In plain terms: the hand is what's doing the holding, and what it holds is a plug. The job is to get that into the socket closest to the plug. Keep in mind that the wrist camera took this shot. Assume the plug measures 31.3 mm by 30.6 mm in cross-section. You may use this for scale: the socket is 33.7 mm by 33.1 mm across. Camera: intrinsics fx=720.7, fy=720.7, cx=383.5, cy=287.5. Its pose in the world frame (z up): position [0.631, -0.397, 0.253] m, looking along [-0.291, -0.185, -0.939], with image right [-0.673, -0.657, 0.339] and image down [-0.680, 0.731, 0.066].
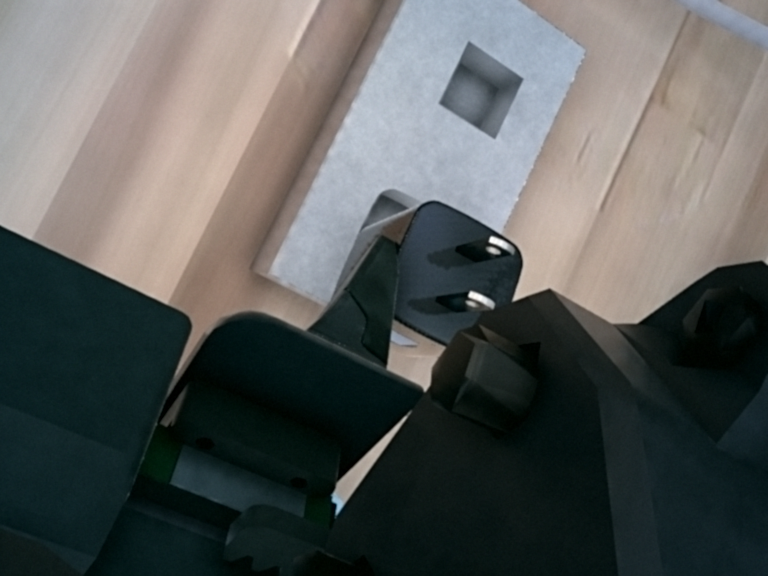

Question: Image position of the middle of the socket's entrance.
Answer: [405, 250]
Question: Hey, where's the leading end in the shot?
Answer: [391, 291]
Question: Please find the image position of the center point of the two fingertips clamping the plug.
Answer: [431, 289]
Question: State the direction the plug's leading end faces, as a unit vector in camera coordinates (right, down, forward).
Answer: [-0.38, 0.08, 0.92]
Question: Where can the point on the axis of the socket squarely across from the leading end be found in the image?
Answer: [445, 252]
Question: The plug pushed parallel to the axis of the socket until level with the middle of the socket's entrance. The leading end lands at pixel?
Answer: [357, 284]
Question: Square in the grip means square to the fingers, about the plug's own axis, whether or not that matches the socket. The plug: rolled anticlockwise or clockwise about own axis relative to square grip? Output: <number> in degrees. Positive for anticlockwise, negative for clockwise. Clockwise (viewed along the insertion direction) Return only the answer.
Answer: +1
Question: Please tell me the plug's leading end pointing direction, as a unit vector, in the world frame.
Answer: [-0.06, 0.14, -0.99]
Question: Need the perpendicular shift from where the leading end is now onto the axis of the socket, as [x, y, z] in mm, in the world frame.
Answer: [-4.3, -18.9, 0.0]
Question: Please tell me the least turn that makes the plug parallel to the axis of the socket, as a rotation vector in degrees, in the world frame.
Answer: [-8, -4, 0]
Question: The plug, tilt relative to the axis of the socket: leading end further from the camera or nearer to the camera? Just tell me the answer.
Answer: nearer
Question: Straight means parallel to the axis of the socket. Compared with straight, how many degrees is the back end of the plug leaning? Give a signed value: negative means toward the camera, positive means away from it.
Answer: +2°
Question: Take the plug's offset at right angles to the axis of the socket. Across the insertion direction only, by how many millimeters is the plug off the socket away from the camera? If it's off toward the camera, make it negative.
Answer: -14.8 mm
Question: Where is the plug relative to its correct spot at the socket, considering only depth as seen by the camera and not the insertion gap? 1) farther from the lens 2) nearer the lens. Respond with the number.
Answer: 2
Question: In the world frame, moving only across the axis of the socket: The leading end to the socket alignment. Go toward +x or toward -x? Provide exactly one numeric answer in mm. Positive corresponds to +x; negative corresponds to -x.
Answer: -4.3
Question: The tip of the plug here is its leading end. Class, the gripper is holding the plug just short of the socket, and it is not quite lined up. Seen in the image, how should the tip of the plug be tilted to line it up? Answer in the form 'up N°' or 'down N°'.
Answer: up 8°
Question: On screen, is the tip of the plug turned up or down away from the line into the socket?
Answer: down
